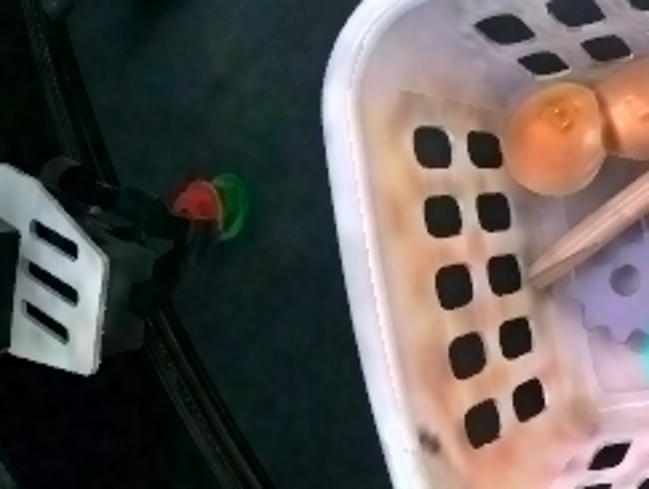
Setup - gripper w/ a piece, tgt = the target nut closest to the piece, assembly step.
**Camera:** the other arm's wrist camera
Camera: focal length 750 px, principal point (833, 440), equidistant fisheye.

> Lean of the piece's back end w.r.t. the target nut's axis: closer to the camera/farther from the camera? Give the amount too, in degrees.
farther, 5°
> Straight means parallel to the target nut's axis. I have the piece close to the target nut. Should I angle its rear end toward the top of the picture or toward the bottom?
Top
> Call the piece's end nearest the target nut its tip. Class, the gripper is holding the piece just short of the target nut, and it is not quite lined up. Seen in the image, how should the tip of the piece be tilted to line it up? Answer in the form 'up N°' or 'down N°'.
down 12°
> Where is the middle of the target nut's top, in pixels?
(210, 208)
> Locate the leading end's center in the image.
(203, 214)
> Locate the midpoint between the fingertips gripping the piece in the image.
(194, 226)
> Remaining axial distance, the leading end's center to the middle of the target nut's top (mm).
6 mm
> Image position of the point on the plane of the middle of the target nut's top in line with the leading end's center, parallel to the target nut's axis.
(211, 213)
